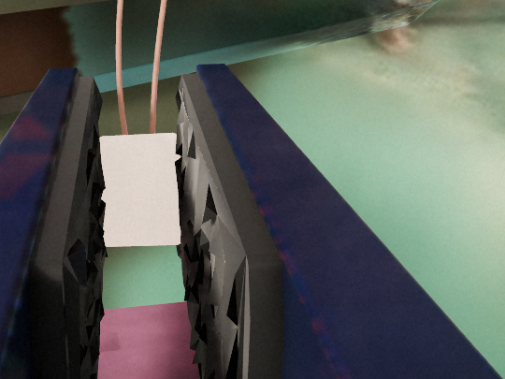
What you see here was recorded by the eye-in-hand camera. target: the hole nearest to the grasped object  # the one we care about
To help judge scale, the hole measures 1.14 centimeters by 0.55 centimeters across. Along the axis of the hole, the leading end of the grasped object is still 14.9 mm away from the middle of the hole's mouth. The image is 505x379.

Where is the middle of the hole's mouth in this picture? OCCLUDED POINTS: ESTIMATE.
(81, 344)
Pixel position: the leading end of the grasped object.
(142, 245)
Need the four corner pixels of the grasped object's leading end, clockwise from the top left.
(100, 247), (106, 245), (184, 243), (181, 245)
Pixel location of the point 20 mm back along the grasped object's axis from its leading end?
(137, 95)
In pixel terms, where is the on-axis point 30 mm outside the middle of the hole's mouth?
(57, 137)
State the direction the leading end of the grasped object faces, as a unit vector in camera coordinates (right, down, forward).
[0.03, 1.00, -0.08]
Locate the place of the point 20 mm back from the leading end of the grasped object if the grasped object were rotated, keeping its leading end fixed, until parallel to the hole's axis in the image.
(128, 96)
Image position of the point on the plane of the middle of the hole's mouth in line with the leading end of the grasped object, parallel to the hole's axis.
(152, 347)
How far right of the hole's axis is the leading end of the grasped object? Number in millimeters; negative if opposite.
9.7
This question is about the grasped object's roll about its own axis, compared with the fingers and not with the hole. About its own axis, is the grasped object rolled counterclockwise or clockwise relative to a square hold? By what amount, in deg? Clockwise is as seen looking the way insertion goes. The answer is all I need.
clockwise, 8°
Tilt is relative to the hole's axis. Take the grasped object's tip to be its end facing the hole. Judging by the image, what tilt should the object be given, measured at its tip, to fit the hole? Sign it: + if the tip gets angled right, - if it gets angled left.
4°
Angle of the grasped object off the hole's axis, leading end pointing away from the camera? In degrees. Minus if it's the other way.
-18
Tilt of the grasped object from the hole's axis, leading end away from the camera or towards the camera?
towards
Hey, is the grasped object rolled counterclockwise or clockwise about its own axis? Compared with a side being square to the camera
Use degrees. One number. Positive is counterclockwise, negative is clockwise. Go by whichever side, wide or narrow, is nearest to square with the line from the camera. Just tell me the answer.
-7
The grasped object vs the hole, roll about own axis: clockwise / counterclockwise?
clockwise
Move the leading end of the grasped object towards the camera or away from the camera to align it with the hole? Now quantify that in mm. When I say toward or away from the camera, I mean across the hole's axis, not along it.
away, 3.3 mm
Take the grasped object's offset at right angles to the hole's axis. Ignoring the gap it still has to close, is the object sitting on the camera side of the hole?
Yes
